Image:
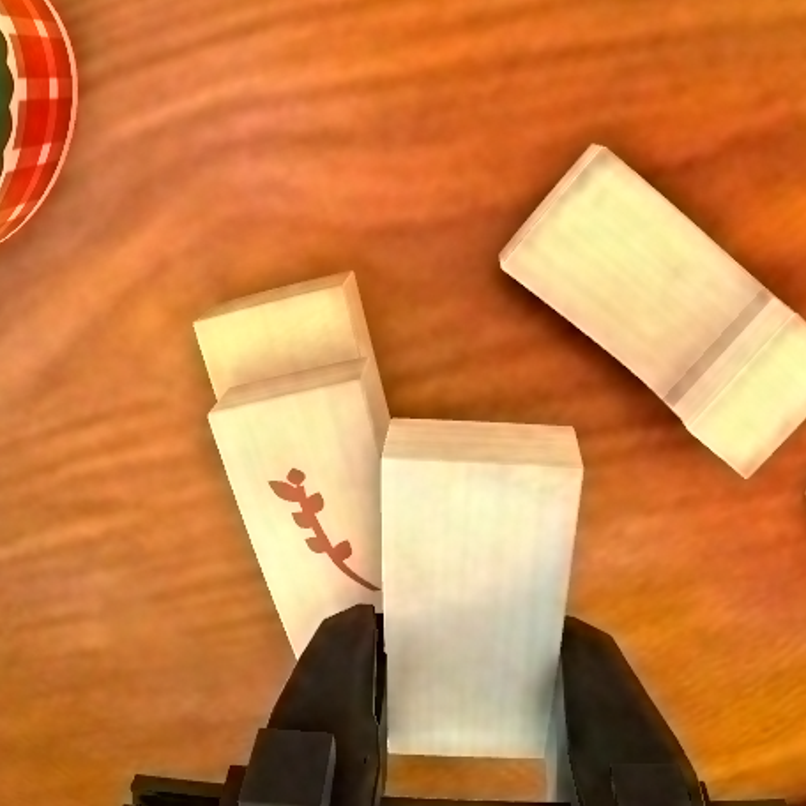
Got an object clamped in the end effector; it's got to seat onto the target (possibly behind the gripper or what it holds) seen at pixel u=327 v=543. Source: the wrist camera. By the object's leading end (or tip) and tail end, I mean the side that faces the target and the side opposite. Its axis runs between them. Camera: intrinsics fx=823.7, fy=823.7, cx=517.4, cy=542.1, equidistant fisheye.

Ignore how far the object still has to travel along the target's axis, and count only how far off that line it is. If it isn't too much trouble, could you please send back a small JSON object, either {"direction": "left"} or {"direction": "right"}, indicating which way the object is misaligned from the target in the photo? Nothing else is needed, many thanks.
{"direction": "right"}
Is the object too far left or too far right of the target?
right
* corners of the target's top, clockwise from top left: [203, 413], [363, 377], [439, 656], [301, 677]
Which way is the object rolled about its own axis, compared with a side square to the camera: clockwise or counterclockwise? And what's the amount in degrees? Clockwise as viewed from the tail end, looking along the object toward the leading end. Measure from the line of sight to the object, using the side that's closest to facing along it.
2° clockwise
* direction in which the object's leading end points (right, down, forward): [-0.04, -0.53, 0.85]
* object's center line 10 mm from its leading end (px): [473, 613]
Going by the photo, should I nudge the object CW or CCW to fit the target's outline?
Nudge it 14° CCW.
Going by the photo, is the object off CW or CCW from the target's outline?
It's off 14° CW.
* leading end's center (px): [473, 579]
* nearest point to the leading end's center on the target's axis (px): [317, 576]
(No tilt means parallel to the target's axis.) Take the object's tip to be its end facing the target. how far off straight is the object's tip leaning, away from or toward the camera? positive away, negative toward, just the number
-2°
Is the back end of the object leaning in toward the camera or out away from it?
away
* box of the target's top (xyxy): [203, 377, 439, 677]
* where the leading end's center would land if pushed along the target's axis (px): [473, 545]
